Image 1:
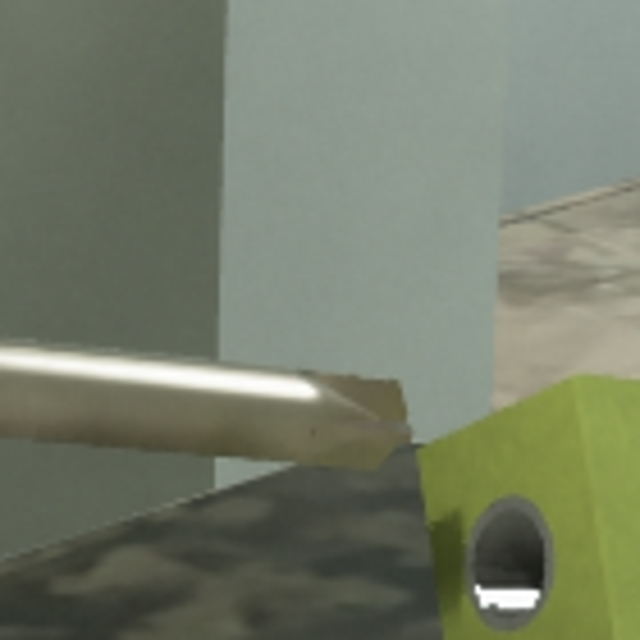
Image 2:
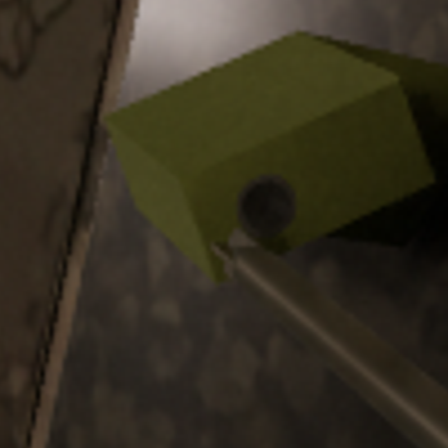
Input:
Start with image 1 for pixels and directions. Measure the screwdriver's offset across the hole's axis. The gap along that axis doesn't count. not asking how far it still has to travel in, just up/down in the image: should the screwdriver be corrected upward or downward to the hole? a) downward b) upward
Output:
a
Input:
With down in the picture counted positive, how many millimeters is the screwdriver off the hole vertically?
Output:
-7.8 mm
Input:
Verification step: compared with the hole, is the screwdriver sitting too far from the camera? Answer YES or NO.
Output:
YES
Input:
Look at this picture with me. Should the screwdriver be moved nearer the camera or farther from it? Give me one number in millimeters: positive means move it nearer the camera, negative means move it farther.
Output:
+2.5 mm
